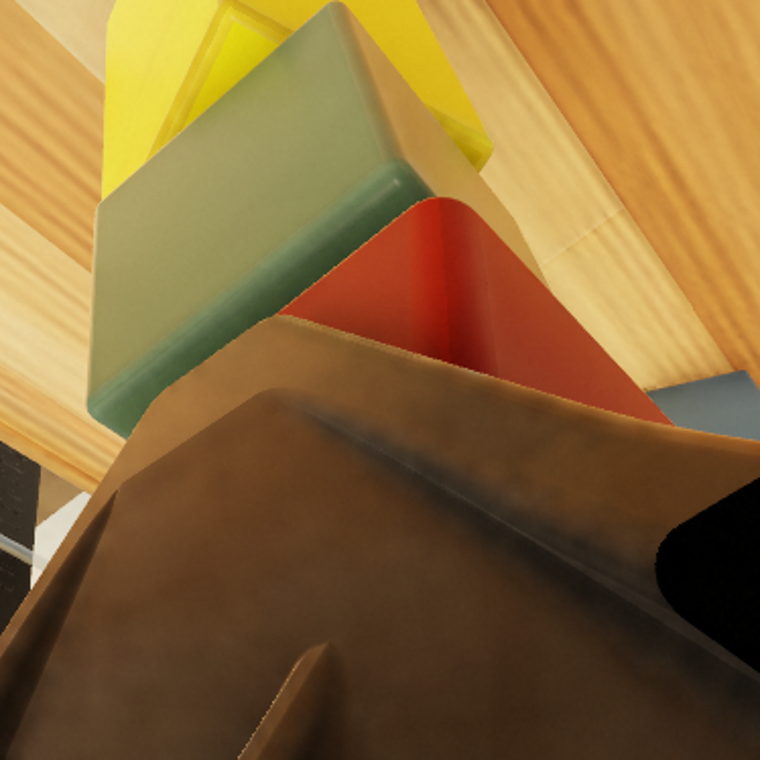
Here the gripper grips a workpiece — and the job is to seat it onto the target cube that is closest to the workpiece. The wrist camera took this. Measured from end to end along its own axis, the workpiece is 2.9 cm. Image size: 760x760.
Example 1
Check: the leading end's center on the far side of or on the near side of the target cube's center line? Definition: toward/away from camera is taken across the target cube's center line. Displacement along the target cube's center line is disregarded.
near side
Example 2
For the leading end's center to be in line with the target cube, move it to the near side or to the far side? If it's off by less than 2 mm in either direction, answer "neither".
neither
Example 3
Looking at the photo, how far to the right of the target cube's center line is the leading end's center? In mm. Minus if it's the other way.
+3.5
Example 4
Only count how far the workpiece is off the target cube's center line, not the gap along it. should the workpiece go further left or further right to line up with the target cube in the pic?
further left
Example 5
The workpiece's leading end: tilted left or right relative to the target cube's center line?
right
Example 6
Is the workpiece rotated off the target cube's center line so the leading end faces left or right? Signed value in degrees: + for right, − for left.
+10
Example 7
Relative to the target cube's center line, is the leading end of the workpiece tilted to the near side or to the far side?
far side
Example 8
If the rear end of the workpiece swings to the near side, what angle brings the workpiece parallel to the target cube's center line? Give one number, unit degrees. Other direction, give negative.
-3
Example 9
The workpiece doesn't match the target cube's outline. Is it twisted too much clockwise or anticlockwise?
anticlockwise
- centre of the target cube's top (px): (363, 413)
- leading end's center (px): (419, 440)
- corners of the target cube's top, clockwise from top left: (75, 417), (403, 157), (616, 410), (336, 588)
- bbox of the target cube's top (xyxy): [75, 157, 616, 588]
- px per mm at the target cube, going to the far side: 9.8
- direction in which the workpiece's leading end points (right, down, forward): [-0.01, -0.69, 0.72]
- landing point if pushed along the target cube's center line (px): (406, 395)
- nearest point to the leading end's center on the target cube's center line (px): (375, 459)
